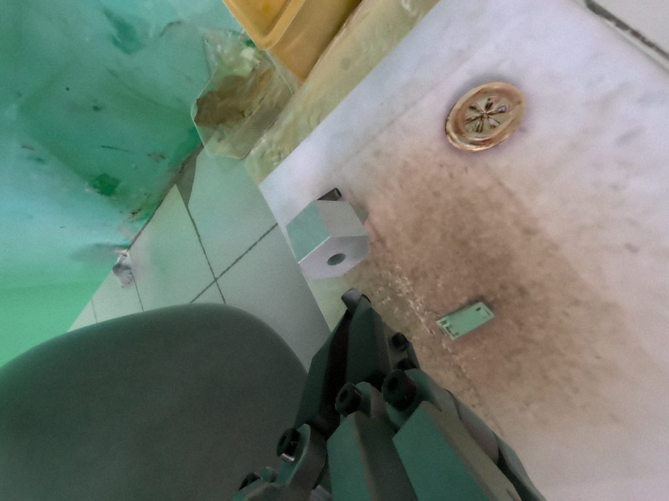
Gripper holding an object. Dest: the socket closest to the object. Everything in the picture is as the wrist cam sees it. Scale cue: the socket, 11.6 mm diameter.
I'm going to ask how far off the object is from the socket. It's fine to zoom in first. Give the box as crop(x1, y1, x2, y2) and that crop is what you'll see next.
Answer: crop(280, 230, 380, 330)
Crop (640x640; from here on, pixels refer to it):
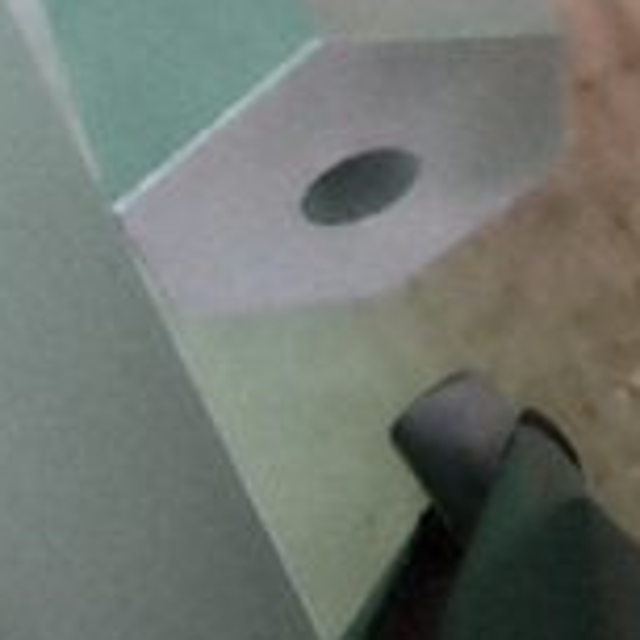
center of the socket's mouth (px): (360, 188)
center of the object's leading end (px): (435, 403)
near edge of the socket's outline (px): (347, 157)
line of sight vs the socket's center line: 61.1°
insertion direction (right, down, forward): [-0.36, -0.77, 0.52]
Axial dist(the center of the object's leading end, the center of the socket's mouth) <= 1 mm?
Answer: no
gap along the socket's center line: 21 mm
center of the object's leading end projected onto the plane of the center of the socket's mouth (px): (344, 199)
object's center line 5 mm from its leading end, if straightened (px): (459, 458)
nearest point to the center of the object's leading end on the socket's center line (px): (453, 391)
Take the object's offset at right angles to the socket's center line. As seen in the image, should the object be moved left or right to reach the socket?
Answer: Right
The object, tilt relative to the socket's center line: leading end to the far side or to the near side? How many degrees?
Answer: near side, 3.9°
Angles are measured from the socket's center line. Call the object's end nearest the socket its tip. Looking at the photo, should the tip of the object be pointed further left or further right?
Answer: It should be pointed further right.
